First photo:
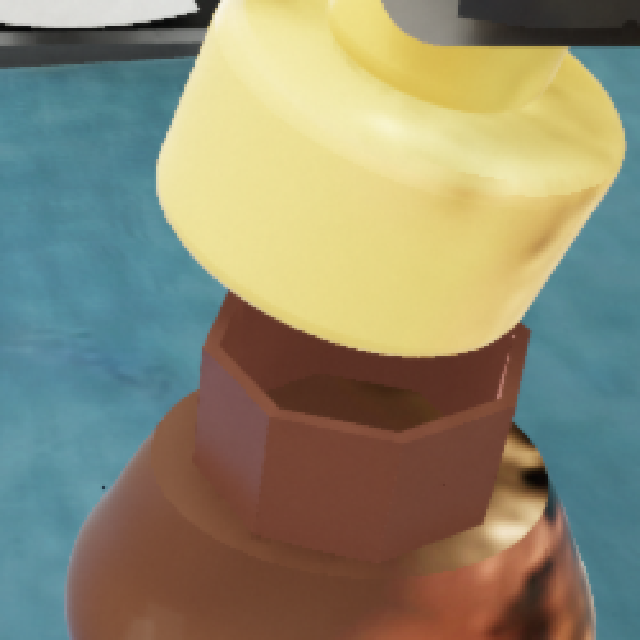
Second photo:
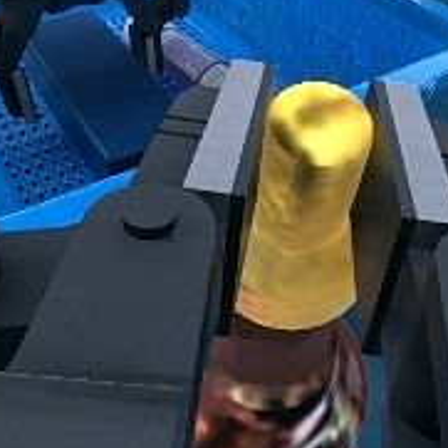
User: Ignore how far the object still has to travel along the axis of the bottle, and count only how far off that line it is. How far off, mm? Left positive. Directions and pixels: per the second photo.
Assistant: -3.2 mm
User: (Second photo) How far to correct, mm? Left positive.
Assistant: 3.2 mm
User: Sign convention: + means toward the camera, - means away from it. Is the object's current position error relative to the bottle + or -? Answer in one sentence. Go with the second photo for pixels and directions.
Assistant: The error is -.
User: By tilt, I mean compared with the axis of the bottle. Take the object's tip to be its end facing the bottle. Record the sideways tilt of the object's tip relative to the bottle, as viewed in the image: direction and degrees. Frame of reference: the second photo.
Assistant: Left, 3°
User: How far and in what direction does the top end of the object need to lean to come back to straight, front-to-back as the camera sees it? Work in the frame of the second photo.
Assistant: 16° away from the camera
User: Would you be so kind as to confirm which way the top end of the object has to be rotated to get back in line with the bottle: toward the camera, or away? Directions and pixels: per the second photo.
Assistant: Away
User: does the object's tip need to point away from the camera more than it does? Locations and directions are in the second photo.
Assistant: no
